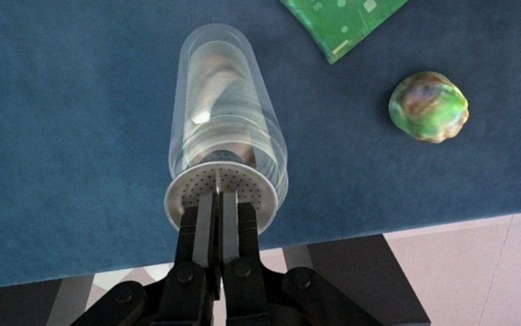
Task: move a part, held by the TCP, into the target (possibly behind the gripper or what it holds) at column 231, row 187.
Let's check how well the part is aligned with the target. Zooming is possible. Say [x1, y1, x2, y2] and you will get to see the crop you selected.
[70, 30, 320, 280]
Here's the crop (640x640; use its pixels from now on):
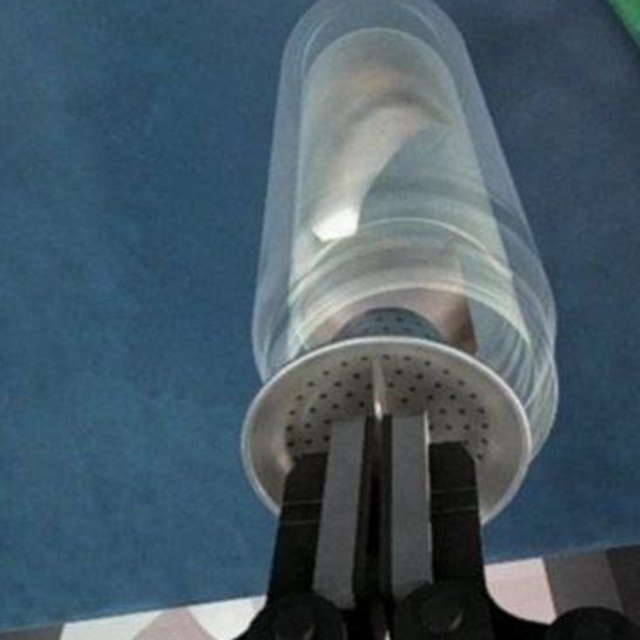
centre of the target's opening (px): (414, 404)
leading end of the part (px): (389, 352)
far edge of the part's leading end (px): (394, 398)
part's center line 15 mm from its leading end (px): (388, 405)
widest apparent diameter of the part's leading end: 118 px
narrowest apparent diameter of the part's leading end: 94 px
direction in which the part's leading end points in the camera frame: [-0.06, -0.59, 0.81]
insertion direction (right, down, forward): [-0.12, -0.50, 0.86]
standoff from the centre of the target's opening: 2.6 mm
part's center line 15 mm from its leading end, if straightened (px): (393, 398)
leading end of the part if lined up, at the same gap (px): (415, 412)
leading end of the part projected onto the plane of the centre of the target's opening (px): (388, 345)
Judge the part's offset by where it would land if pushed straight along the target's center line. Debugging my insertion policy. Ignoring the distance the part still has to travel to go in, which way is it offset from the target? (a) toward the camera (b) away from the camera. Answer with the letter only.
a
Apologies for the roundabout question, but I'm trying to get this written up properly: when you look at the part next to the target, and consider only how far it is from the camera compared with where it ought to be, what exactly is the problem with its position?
It's too close to the camera
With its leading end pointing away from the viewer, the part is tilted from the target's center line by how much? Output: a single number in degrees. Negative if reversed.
-5
